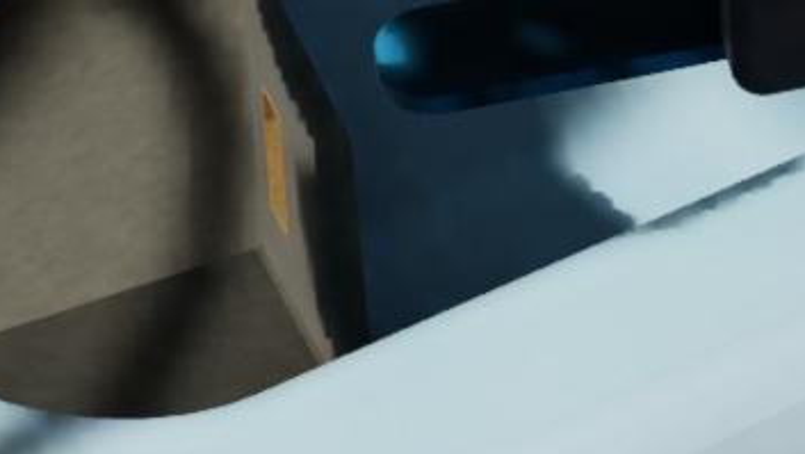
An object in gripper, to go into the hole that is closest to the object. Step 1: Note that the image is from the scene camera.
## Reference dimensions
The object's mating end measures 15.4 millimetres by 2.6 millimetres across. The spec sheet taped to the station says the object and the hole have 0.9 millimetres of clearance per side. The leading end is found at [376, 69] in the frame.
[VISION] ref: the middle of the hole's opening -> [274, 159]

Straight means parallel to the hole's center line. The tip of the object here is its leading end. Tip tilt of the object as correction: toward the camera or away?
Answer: As correction, the tip should be tilted 12° away from the camera.
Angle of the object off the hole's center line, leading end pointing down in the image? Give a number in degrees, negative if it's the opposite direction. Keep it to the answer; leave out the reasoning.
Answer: -8
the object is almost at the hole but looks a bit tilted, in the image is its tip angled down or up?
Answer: its tip is angled up.
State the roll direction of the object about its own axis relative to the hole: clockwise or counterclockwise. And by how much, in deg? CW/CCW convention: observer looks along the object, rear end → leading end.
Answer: Clockwise, 1°
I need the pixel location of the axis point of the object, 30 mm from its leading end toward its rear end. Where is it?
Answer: [666, 14]
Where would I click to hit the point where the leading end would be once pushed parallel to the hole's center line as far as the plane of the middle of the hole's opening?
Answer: [259, 108]
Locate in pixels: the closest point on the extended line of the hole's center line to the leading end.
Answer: [392, 120]
